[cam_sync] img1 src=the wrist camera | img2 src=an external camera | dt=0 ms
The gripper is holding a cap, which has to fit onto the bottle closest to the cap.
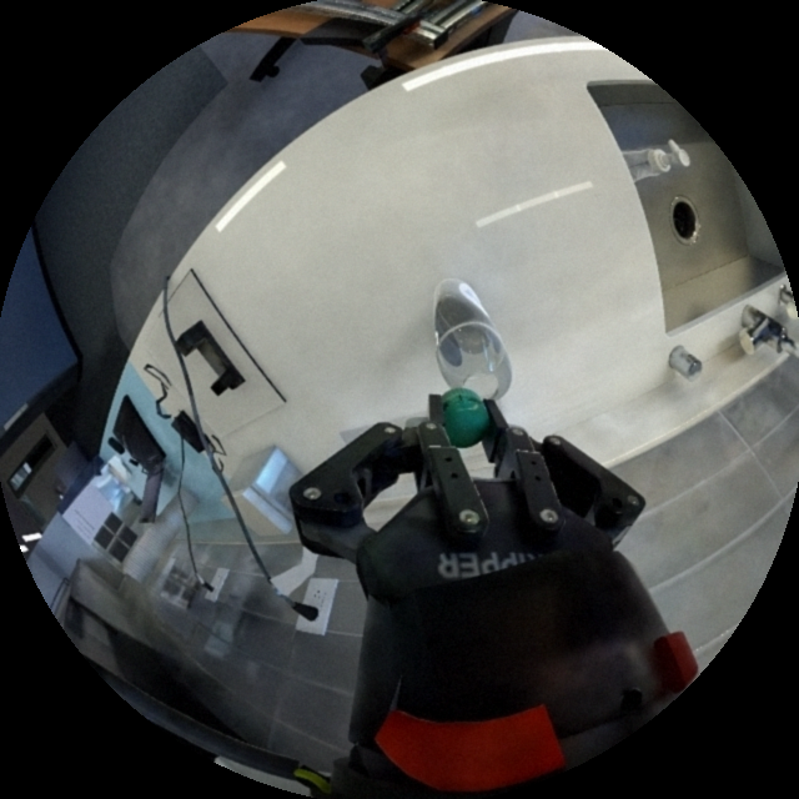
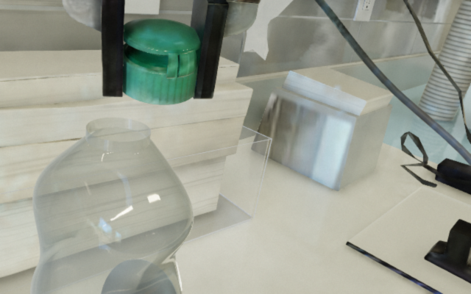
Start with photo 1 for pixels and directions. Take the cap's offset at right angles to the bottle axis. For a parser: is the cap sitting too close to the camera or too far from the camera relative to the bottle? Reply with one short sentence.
It is too far from the camera.
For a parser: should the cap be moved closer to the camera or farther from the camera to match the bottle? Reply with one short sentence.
It should be moved closer to the camera.
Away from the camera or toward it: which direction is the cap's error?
Away from the camera.
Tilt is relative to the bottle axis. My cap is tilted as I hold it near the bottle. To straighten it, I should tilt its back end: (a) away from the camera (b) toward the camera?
a
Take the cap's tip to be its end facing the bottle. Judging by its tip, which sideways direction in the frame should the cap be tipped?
Right
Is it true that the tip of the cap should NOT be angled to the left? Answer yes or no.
yes
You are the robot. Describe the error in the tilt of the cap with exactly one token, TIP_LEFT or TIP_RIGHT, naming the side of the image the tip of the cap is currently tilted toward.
TIP_LEFT
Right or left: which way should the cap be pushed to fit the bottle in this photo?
It should be pushed to the right.
